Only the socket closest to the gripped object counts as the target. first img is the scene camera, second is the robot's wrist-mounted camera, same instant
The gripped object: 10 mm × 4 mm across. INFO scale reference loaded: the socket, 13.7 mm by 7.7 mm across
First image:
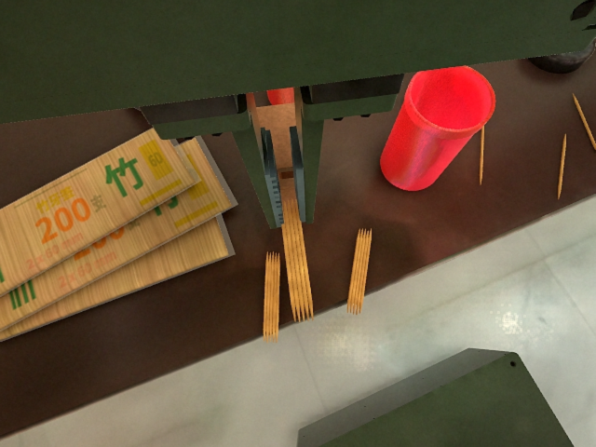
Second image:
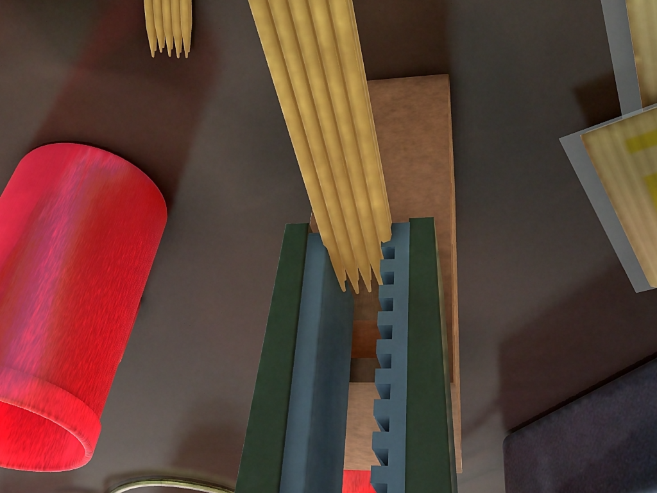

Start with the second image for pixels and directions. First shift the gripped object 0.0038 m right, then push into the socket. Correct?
No. That move goes the wrong way. Shift the gripped object 0.0038 m left. Then push it straight in.
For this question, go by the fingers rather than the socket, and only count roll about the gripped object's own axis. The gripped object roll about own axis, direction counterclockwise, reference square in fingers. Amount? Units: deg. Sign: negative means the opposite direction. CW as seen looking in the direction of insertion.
1
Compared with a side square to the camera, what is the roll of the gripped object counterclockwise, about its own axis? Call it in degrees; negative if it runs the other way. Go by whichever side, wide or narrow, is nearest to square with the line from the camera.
-14
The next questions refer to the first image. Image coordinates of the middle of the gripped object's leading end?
(288, 199)
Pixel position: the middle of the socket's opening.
(292, 174)
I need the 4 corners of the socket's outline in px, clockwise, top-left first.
(278, 172), (304, 169), (305, 176), (280, 179)
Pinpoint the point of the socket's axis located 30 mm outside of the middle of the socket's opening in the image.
(299, 227)
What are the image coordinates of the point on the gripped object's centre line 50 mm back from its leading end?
(300, 297)
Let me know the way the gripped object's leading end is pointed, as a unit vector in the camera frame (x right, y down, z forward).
[-0.13, -0.94, 0.33]
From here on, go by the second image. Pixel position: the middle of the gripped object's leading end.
(370, 287)
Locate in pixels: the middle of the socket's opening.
(359, 338)
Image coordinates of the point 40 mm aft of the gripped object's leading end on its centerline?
(321, 83)
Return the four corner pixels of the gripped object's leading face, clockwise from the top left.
(344, 281), (398, 279), (398, 293), (343, 295)
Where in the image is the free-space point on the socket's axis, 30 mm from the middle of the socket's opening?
(329, 226)
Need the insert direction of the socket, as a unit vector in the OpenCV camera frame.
[0.18, 0.63, 0.76]
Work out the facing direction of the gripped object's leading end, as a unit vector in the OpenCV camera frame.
[0.19, 0.63, 0.76]
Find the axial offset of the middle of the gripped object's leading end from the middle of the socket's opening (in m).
0.0139 m
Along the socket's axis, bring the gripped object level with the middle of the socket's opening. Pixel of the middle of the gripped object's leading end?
(381, 334)
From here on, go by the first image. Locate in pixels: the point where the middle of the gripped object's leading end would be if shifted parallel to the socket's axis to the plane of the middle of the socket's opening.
(285, 176)
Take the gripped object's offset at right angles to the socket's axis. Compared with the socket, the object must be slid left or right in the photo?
Right
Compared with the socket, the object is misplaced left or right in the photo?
Left
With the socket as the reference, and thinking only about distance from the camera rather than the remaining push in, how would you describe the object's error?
Further from the camera than the target
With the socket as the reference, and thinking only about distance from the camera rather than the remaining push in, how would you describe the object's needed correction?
Closer to the camera
